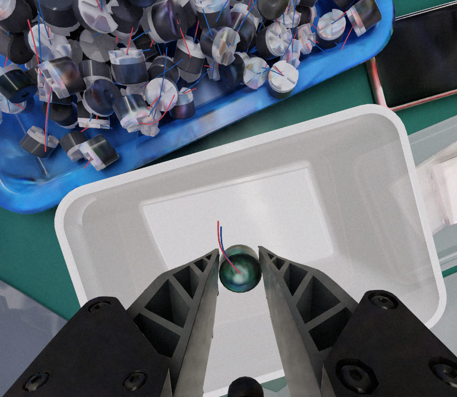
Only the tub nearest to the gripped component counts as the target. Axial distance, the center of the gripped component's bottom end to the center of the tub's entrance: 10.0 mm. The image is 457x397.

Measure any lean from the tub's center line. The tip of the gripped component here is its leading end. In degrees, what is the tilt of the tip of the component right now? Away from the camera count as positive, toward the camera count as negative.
-9°

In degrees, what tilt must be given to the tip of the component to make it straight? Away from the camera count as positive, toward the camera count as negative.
+9°

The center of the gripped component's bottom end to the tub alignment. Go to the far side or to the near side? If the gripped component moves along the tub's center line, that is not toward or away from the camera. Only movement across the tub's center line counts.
far side

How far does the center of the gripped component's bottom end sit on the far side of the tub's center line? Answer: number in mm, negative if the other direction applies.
-3.1

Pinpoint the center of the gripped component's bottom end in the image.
(239, 262)

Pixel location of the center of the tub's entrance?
(255, 257)

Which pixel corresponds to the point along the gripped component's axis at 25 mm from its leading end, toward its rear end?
(242, 291)

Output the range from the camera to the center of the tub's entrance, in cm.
13.9 cm

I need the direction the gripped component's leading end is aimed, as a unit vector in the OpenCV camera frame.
[-0.04, -0.21, 0.98]

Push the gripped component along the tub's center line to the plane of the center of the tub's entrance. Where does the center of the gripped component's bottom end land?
(238, 256)
